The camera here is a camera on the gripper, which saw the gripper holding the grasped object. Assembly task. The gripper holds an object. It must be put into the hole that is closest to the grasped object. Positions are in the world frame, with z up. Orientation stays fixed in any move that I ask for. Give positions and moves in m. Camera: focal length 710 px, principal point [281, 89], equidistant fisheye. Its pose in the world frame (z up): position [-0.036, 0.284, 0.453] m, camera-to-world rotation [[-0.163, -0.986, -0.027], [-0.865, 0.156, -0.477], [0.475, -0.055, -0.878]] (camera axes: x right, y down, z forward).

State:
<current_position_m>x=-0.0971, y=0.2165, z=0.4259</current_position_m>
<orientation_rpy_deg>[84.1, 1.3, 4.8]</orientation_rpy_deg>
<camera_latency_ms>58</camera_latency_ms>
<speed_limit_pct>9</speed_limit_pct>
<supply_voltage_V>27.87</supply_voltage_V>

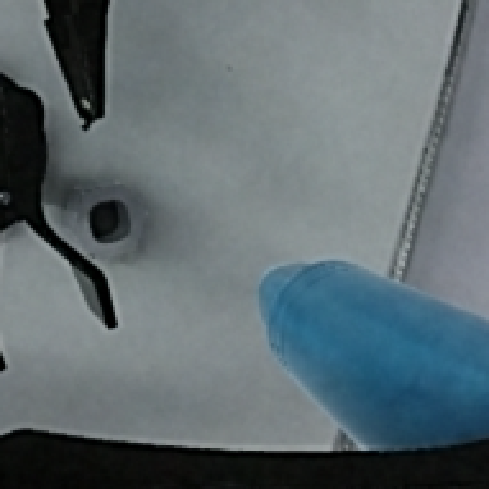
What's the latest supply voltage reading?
27.87 V
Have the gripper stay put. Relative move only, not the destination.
x=0.0000, y=0.0000, z=0.0000
